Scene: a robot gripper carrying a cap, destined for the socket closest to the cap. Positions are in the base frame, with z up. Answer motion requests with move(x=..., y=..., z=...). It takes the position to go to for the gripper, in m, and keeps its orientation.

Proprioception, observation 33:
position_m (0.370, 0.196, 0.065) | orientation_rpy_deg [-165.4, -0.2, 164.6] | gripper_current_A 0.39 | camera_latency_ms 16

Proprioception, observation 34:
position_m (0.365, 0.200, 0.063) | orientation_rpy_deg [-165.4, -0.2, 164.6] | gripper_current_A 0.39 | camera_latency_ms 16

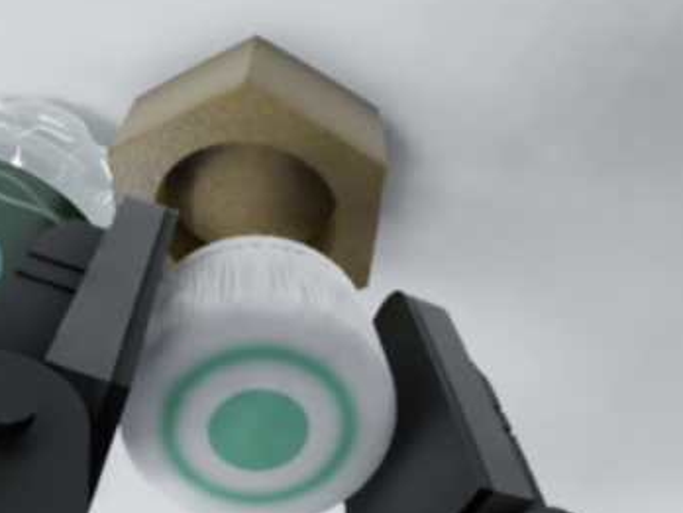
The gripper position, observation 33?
(0.370, 0.196, 0.065)
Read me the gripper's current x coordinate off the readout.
0.365
